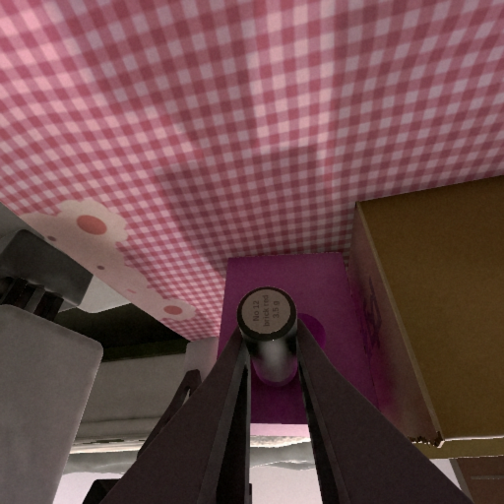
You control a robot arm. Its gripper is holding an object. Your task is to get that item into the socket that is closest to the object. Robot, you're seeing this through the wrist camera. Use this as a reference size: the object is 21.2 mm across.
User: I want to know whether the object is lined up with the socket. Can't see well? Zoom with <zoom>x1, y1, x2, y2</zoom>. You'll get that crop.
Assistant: <zoom>170, 290, 350, 470</zoom>
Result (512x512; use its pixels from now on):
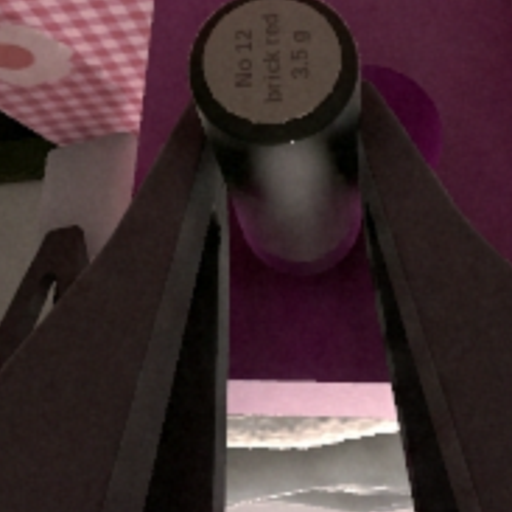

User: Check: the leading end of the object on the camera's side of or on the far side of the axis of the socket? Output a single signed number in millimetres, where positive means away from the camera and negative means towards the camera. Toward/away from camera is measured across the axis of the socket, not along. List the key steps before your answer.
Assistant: Leading end at (299, 209), socket at (371, 128)
Gap along the axis ≈ 1.9 mm
Pushed straight in, it lands at (300, 212)
Its miss has a component of 85.2 px towards the camera
Scale that way ≈ 5.55 px/mm
Offset = 85.2 / 5.55 = 15.4 mm
=> -15.4
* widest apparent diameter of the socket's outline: 144 px
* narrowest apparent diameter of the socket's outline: 132 px
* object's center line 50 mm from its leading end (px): (273, 70)
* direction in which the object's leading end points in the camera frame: [0.13, 0.66, 0.74]
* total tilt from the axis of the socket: 2°
